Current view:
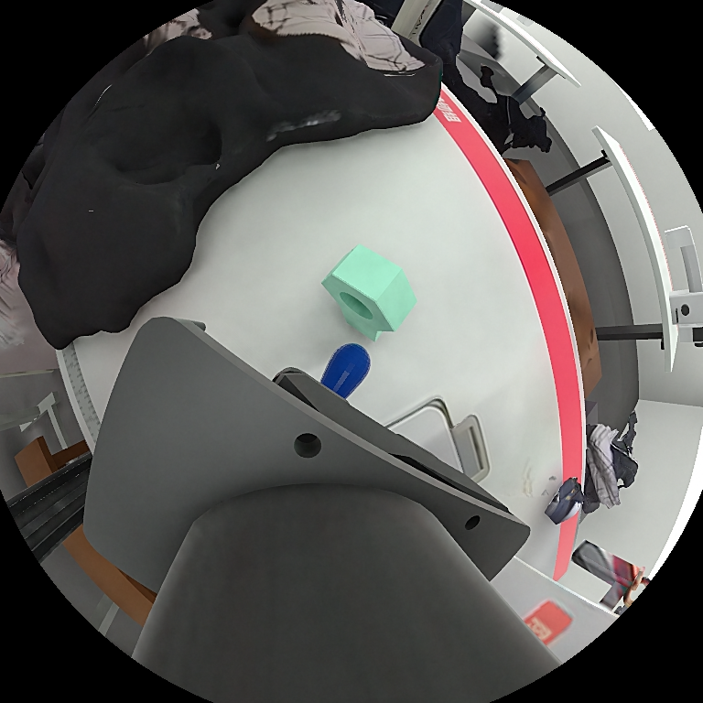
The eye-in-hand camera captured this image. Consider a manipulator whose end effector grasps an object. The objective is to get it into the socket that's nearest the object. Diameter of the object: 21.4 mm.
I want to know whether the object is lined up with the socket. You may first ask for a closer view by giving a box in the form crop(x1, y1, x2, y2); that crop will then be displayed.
crop(300, 250, 470, 420)
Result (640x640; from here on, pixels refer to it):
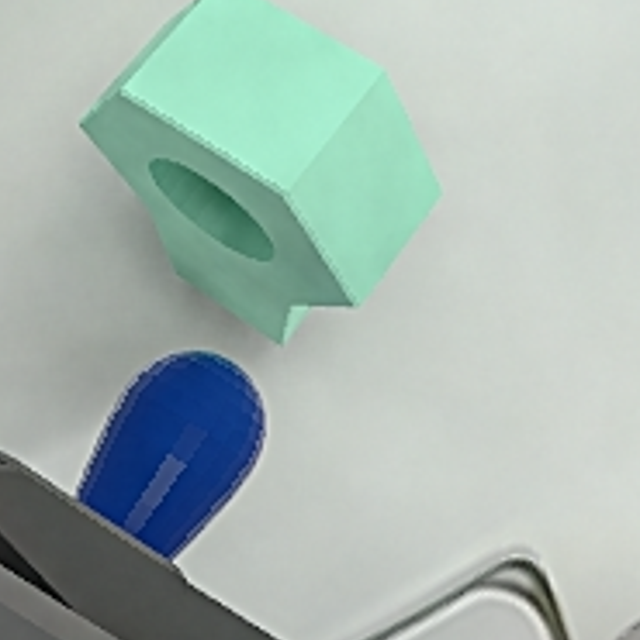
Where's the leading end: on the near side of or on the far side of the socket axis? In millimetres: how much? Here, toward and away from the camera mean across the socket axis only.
1 mm to the far side
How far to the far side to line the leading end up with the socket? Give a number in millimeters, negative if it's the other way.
-1
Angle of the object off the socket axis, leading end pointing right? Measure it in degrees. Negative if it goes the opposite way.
-4.6
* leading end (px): (231, 362)
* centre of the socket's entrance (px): (211, 211)
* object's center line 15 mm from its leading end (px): (174, 451)
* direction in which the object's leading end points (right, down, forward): [0.54, -0.83, 0.14]
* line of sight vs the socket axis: 73.8°
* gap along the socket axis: 15 mm
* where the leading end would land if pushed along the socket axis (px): (295, 278)
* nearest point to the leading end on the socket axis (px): (144, 294)
